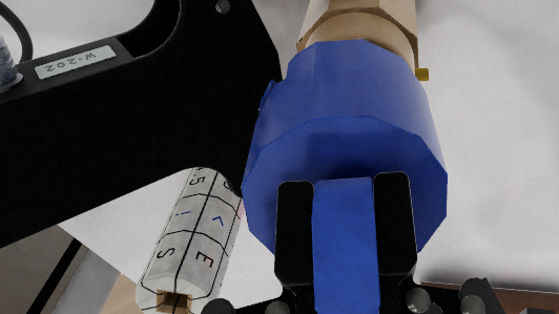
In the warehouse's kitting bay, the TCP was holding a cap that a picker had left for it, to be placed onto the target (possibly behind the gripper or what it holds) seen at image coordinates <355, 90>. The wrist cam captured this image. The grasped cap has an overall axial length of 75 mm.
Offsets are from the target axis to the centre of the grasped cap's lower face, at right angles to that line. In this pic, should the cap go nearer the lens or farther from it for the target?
Farther
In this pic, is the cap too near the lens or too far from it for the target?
Too near
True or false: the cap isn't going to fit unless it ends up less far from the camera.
False
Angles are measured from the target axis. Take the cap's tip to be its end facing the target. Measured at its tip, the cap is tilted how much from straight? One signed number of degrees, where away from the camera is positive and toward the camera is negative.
+2.6°
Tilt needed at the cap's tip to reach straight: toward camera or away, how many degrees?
Toward, 2.6°
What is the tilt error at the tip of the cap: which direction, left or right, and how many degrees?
Left, 4.2°
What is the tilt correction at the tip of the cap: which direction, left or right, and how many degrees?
Right, 4.2°
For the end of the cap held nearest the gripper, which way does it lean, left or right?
right
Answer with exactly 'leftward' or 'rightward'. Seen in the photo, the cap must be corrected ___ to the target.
rightward
